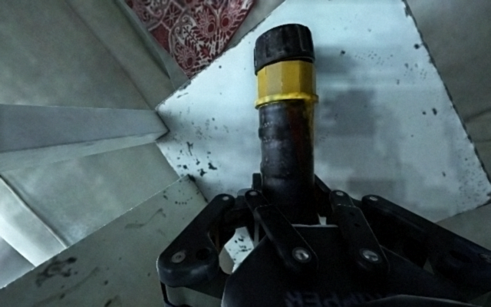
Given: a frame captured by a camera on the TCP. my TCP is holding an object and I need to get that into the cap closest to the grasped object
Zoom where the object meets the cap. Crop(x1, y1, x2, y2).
crop(150, 0, 400, 250)
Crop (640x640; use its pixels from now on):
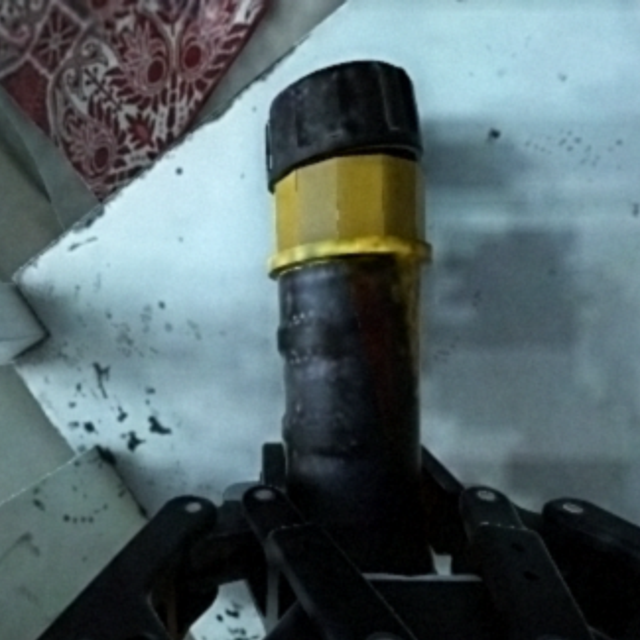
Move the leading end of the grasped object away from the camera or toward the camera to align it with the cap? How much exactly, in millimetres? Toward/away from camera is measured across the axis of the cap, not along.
Can't tell exactly from this view: somewhere between 11.0 mm away and 21.0 mm away. A closer look or another angle would help.
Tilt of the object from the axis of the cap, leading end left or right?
right
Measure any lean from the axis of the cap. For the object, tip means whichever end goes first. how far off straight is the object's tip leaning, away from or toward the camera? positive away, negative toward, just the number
+5°
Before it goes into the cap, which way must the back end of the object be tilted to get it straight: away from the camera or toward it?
The back end must be tilted 5° away from the camera.
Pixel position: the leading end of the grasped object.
(345, 188)
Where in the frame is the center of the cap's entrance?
(343, 176)
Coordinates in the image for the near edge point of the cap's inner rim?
(340, 153)
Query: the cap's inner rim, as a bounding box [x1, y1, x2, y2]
[275, 147, 417, 199]
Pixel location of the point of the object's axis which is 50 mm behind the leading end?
(349, 347)
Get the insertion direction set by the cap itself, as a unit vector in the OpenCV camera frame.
[-0.15, -0.98, -0.13]
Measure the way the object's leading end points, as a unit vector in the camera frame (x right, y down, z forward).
[-0.04, -1.00, -0.07]
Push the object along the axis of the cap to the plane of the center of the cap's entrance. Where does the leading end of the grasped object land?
(342, 162)
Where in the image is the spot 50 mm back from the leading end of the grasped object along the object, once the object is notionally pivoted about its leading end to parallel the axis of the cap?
(363, 346)
